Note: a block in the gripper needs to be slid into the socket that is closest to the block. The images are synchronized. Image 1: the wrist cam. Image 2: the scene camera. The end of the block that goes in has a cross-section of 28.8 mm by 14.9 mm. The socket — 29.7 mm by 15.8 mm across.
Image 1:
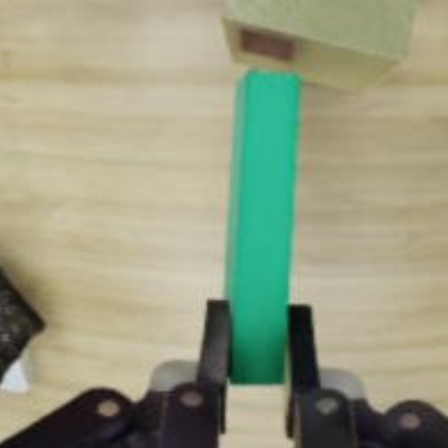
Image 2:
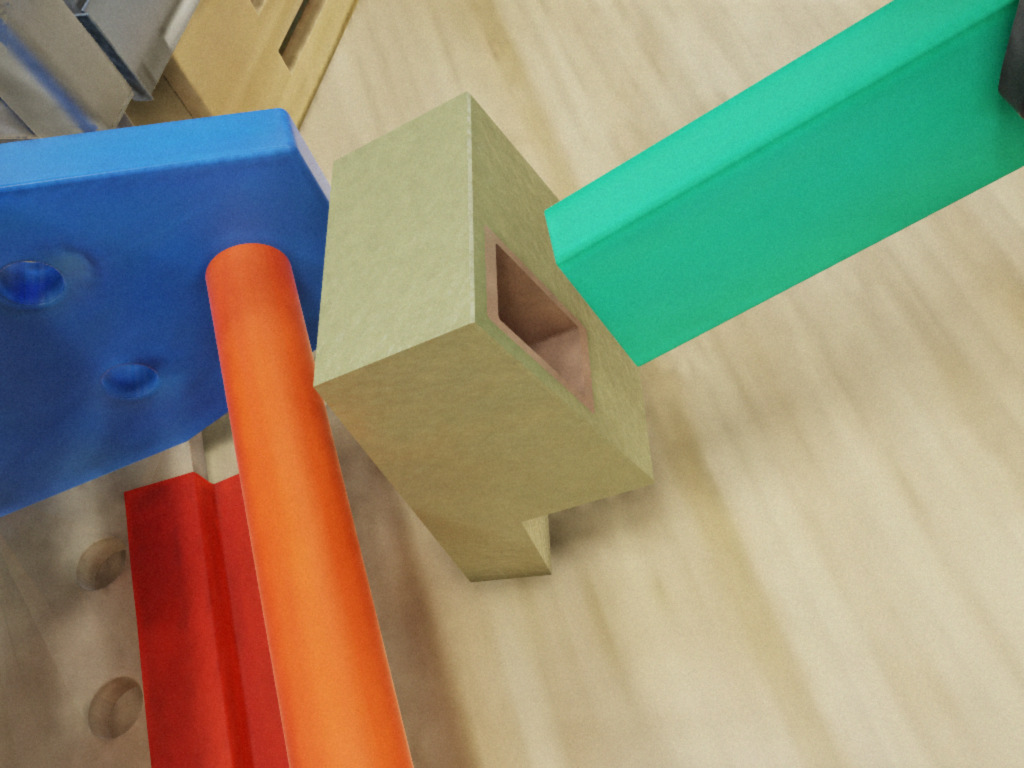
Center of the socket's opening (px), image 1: [266, 46]
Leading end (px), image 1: [265, 79]
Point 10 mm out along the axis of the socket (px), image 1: [258, 77]
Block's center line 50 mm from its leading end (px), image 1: [255, 245]
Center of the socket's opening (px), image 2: [542, 323]
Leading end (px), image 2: [591, 291]
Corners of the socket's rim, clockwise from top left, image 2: [495, 242], [579, 327], [585, 398], [498, 318]
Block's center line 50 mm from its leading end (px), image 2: [870, 136]
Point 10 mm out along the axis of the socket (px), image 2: [593, 303]
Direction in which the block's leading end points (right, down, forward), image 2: [-0.84, 0.45, 0.31]
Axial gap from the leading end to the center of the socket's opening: 10.1 mm
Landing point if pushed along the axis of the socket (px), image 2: [540, 311]
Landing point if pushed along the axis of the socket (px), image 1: [273, 47]
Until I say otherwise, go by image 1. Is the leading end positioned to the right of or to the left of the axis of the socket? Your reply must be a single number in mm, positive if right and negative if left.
2.3
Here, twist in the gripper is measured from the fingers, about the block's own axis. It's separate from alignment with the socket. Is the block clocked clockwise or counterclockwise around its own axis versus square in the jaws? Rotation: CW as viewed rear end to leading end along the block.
Clockwise
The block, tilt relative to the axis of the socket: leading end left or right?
Left
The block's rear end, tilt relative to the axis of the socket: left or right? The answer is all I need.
Right
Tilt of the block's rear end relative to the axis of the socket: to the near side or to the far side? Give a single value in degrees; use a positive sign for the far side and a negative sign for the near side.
0.4
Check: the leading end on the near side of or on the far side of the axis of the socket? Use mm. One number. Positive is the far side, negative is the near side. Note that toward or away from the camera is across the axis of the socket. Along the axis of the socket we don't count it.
-0.5
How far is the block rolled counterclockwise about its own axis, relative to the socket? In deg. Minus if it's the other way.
-9.1
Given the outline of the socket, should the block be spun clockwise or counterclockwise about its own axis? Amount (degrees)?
Counterclockwise, 9.1°
